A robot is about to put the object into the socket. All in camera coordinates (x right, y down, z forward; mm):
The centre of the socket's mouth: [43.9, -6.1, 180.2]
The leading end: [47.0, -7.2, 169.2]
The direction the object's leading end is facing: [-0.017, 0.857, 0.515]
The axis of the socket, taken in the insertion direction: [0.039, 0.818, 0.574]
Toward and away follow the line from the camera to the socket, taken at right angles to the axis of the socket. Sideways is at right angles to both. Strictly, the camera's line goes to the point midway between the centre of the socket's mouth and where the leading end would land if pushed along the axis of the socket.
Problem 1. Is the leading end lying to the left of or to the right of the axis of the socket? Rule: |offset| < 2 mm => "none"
Right
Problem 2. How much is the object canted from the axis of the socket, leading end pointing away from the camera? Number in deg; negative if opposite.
-5
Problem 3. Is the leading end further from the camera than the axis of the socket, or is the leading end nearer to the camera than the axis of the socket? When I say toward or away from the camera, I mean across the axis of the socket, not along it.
Nearer
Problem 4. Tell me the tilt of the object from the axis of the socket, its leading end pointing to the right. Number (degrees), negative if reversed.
-2
